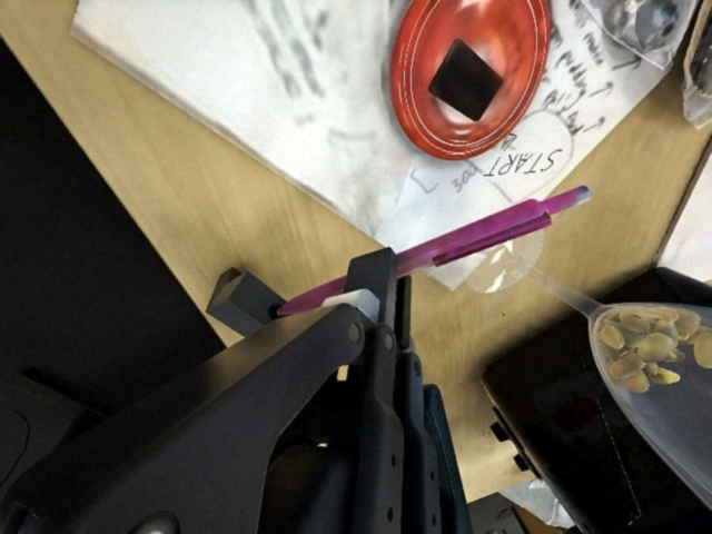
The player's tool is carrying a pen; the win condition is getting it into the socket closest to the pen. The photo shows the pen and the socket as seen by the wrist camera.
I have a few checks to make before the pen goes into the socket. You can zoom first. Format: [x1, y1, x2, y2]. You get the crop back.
[220, 240, 350, 370]
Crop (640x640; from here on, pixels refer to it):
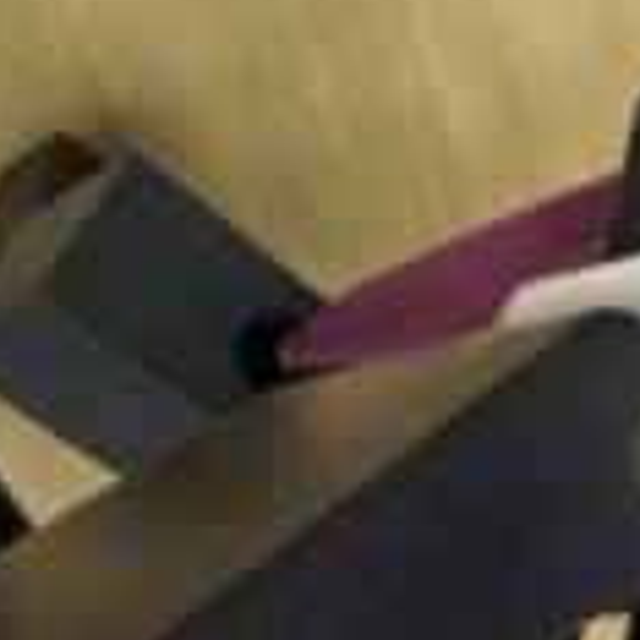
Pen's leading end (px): x=286, y=357
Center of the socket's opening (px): x=280, y=358
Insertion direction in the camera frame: [-0.74, 0.32, 0.58]
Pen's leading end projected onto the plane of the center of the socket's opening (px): x=225, y=380
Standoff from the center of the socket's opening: 13 mm
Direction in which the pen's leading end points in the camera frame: [-0.85, 0.35, 0.40]
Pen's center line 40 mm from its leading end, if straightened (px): x=528, y=264
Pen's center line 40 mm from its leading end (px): x=576, y=244

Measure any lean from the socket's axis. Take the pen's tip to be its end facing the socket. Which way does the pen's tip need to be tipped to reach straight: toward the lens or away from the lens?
Away from the lens, by 12°.

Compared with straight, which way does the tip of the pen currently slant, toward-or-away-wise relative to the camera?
Toward the camera

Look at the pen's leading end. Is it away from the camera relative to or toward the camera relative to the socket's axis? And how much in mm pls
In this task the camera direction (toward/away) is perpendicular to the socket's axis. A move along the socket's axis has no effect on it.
Toward, 8 mm

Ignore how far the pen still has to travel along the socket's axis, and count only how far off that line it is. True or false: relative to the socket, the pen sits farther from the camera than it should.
False
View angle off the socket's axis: 35 degrees
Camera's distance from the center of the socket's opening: 17.0 cm
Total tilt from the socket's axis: 12 degrees
